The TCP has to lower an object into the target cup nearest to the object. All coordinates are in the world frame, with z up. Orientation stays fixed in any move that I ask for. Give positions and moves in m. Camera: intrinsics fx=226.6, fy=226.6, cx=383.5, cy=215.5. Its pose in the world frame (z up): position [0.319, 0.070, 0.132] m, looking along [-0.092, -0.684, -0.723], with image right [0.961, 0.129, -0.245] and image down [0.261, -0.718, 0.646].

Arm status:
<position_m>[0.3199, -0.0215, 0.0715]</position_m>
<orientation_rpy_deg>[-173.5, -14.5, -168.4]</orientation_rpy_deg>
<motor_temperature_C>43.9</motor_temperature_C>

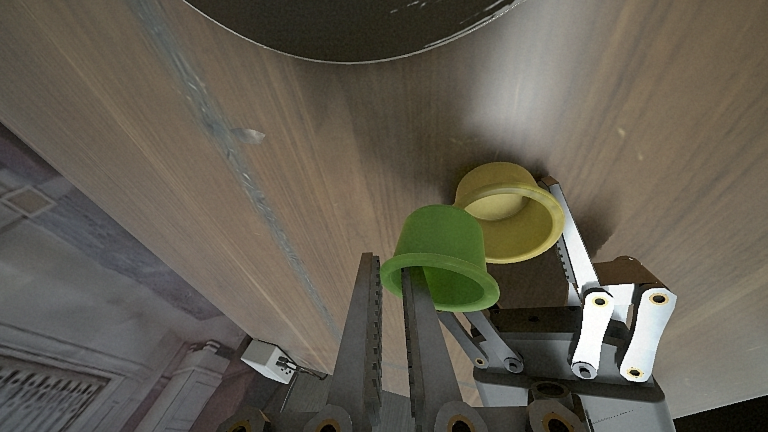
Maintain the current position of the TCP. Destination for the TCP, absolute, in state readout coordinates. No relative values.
[0.3199, -0.0215, 0.0715]
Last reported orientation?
[-173.5, -14.5, -168.4]
